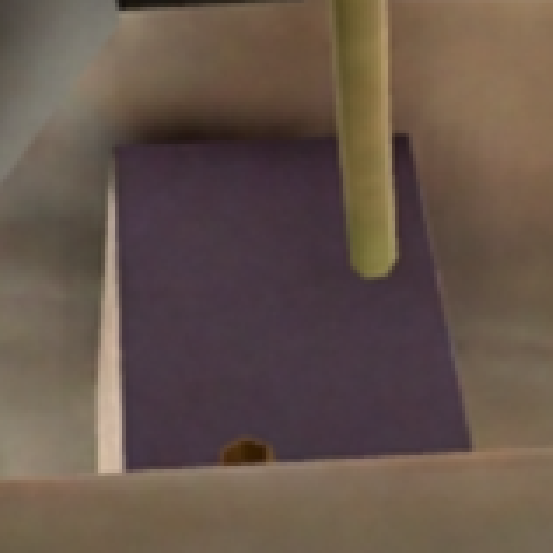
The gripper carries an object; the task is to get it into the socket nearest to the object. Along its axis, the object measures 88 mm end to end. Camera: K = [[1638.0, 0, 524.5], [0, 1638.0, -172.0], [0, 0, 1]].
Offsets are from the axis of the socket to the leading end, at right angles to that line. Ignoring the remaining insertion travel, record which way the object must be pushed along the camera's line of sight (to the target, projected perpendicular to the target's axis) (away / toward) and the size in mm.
Toward, 1.3 mm

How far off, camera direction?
1.3 mm too far from the camera.

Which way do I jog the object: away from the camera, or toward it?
toward

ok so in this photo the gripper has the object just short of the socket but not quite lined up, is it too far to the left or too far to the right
too far to the right

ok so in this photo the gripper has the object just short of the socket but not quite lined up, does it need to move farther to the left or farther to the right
farther to the left

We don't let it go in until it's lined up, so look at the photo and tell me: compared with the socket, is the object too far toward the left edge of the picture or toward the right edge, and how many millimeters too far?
Toward the right edge, 7.2 mm

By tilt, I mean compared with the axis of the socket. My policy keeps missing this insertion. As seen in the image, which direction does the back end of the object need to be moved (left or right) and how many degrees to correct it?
Right, 7 degrees

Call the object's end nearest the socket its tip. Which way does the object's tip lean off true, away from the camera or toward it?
Away

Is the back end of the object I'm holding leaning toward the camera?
Yes.
